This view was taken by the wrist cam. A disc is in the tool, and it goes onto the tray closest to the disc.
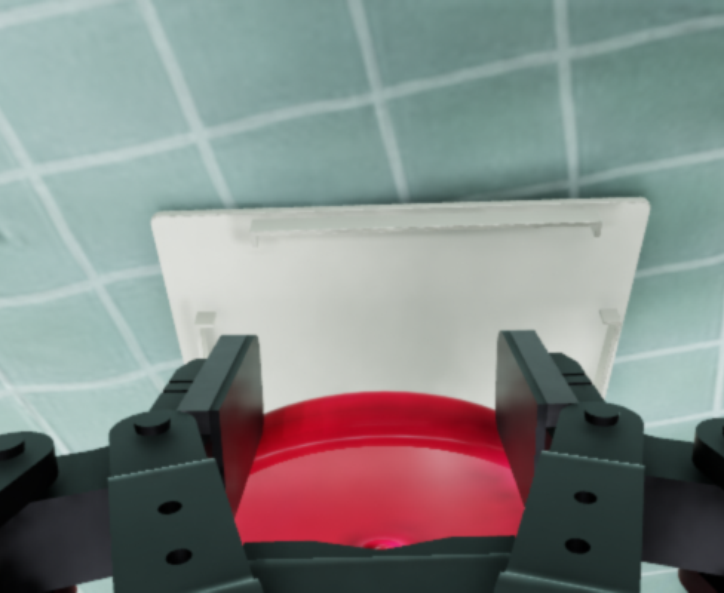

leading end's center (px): (381, 509)
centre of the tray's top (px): (402, 336)
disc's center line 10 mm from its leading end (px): (381, 546)
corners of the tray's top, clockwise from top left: (138, 215), (659, 200), (598, 425), (202, 442)
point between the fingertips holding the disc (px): (379, 385)
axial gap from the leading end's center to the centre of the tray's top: 67.2 mm
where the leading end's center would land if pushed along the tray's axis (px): (375, 325)
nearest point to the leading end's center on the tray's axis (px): (415, 520)

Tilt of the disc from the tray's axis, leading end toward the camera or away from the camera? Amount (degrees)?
toward, 1°

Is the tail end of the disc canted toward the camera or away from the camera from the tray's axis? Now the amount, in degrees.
away, 1°

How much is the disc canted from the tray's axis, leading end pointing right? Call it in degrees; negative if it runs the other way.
1

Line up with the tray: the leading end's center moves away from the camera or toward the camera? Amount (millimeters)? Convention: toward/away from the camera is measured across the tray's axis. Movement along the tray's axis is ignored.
away, 5.7 mm

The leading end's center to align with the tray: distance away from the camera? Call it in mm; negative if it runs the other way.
5.7
